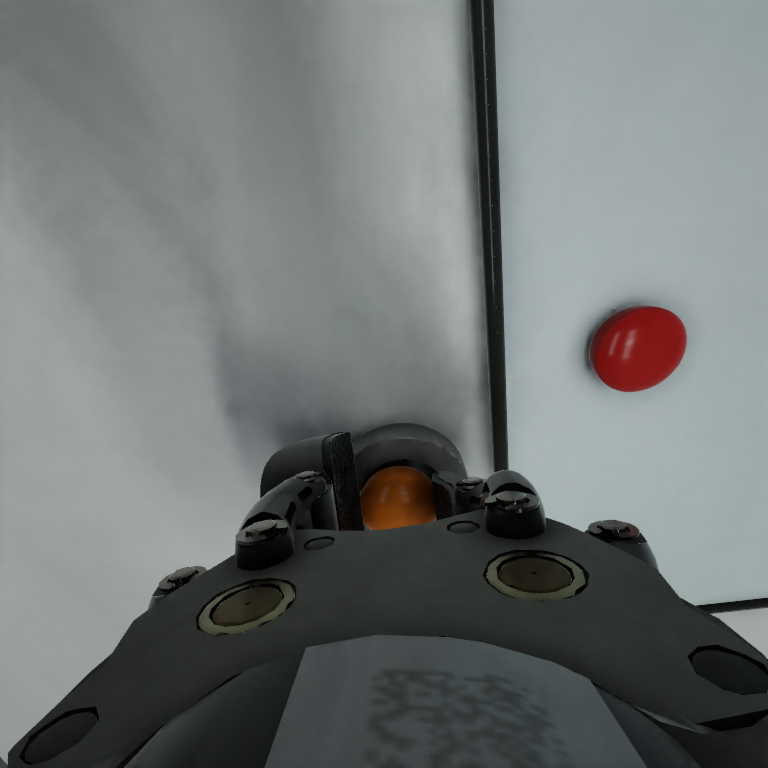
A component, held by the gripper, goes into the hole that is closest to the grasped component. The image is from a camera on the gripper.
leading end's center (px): [398, 496]
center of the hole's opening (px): [403, 495]
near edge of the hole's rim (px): [400, 459]
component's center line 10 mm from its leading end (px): [400, 514]
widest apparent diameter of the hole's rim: 86 px
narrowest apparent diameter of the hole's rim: 68 px
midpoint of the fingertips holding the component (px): [398, 497]
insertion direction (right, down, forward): [-0.01, -0.40, 0.91]
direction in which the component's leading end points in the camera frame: [-0.02, -0.39, 0.92]
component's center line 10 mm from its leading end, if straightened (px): [400, 514]
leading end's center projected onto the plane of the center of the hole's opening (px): [398, 492]
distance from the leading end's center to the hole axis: 2.3 mm
